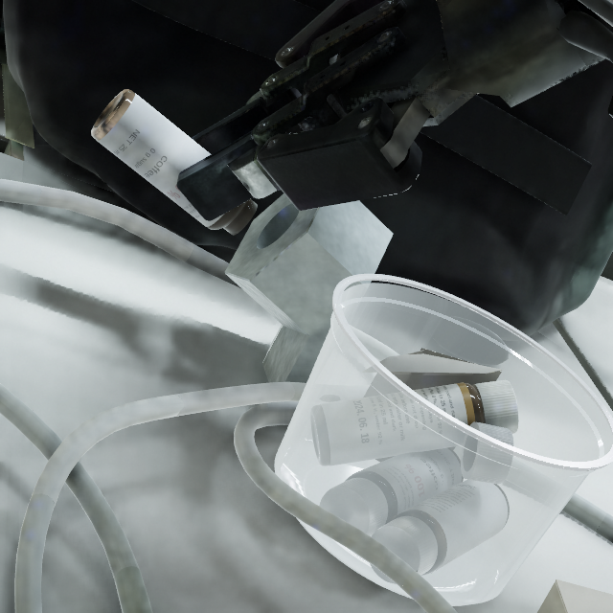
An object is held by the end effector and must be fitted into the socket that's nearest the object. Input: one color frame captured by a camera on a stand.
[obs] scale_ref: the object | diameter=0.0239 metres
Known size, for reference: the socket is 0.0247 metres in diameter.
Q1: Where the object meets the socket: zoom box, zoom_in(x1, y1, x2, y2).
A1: zoom_in(90, 50, 390, 350)
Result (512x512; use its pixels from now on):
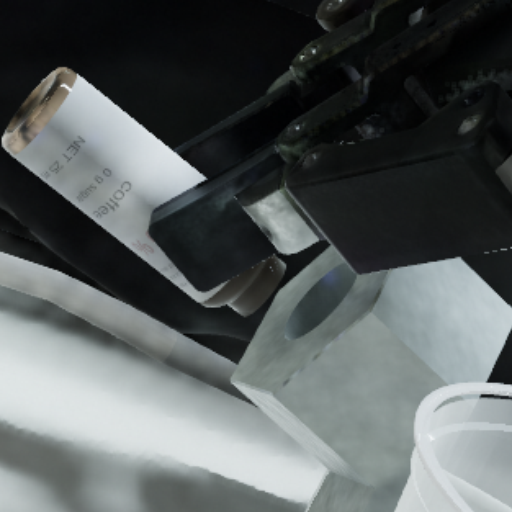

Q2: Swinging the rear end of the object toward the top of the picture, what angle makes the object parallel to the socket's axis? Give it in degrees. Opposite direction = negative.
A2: +4

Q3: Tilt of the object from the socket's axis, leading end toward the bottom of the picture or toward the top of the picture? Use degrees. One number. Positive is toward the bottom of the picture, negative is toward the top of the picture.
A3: -4

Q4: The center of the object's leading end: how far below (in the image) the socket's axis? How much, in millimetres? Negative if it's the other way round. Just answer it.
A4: +7.5

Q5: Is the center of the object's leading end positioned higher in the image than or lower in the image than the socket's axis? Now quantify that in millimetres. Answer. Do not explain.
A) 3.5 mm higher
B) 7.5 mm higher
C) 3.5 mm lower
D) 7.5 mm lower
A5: D

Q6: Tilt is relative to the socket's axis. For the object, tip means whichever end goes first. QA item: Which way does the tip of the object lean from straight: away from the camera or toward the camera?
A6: The tip leans 2° toward the camera.

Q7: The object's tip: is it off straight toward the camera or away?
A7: Toward, by 2°.

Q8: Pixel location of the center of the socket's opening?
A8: [321, 300]

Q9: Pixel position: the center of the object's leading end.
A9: [263, 289]

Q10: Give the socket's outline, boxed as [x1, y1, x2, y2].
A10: [284, 260, 358, 339]

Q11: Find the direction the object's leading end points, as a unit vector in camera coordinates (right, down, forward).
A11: [0.74, 0.59, 0.33]

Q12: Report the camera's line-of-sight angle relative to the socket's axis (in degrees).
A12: 72

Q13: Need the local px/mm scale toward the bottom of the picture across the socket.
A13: 4.2

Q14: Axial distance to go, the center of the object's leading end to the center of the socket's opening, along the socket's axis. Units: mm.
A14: 11.8 mm

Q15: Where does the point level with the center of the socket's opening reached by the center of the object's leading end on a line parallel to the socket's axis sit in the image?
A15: [298, 322]

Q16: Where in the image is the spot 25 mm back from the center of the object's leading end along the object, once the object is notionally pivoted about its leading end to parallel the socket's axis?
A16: [187, 219]

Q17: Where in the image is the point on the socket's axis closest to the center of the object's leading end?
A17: [286, 267]

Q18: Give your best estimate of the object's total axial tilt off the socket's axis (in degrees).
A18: 4
